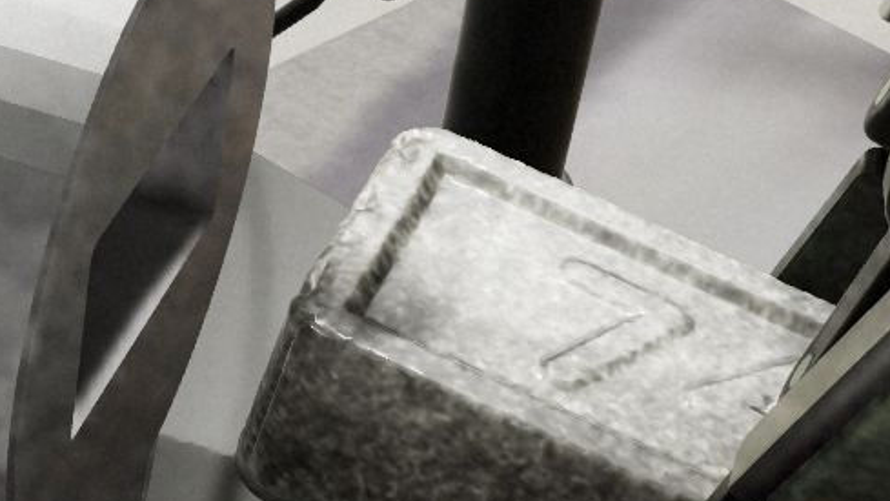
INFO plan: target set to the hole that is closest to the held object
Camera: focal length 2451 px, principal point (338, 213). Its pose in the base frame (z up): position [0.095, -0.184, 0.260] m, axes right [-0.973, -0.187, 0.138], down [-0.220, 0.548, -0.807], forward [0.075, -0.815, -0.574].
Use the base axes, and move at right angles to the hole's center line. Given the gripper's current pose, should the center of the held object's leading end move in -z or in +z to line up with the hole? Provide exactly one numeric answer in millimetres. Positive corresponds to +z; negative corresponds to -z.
5
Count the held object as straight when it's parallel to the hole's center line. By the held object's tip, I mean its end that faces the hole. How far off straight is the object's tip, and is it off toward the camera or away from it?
4°, toward the camera
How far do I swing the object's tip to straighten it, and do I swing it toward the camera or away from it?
4°, away from the camera
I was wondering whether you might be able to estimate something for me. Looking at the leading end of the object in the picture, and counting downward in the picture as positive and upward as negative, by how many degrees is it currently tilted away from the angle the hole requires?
-7°
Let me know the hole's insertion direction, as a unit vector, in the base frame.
[0.99, -0.11, 0.00]
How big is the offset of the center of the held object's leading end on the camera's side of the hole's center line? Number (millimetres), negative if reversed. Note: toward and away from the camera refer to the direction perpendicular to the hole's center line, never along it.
-7
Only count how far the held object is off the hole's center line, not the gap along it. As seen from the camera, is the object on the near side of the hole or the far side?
far
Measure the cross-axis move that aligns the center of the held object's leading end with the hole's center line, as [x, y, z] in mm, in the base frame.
[0.5, 4.9, 5.2]
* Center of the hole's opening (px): (157, 232)
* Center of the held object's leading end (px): (310, 287)
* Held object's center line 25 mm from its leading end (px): (488, 367)
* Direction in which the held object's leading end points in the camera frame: [-0.91, -0.40, 0.10]
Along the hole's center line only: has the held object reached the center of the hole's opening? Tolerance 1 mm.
No
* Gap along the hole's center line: 20 mm
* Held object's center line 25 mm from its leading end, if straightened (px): (496, 343)
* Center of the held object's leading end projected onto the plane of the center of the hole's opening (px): (166, 244)
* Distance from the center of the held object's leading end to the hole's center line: 7 mm
